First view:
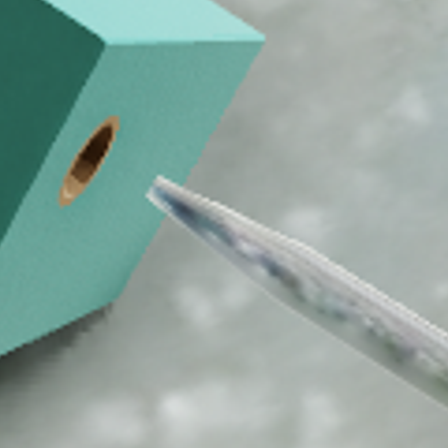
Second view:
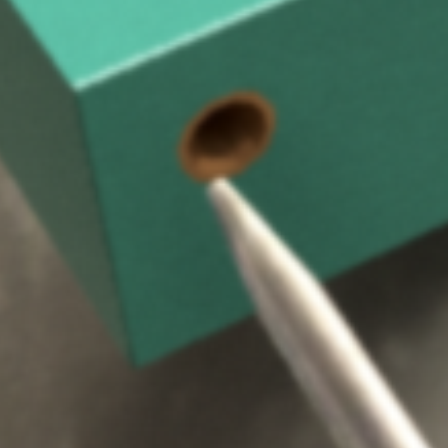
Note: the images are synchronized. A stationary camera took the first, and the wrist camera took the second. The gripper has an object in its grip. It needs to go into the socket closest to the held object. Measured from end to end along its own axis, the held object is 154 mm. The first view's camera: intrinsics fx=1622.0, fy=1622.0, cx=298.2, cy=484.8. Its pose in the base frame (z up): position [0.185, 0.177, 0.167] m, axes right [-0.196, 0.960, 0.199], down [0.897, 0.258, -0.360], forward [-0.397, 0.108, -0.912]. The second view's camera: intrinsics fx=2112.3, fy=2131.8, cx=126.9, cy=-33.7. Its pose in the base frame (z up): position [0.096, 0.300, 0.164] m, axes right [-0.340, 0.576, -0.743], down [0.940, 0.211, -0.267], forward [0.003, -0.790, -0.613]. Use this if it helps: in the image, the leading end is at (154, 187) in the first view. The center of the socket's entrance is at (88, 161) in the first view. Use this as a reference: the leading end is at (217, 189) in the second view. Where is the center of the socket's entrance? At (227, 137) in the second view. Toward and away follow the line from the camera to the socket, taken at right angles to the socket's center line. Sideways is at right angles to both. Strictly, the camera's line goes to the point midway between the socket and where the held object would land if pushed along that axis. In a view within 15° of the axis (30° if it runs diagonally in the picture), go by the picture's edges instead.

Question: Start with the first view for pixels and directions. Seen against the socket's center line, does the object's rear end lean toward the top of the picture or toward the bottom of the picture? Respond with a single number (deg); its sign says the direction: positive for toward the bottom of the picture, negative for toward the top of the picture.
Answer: -1

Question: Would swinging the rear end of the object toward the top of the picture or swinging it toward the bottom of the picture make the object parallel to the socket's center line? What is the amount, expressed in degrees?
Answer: down, 1°

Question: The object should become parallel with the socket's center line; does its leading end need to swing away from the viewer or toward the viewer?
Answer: toward

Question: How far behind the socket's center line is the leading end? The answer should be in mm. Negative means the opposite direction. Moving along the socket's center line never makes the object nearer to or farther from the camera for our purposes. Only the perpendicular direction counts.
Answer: -4.7
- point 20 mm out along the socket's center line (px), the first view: (279, 287)
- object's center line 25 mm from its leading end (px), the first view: (404, 345)
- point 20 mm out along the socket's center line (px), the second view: (345, 290)
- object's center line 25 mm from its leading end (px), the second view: (354, 401)
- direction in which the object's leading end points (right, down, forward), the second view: [-0.36, -0.52, 0.78]
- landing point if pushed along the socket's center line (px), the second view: (179, 137)
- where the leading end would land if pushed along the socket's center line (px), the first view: (84, 141)
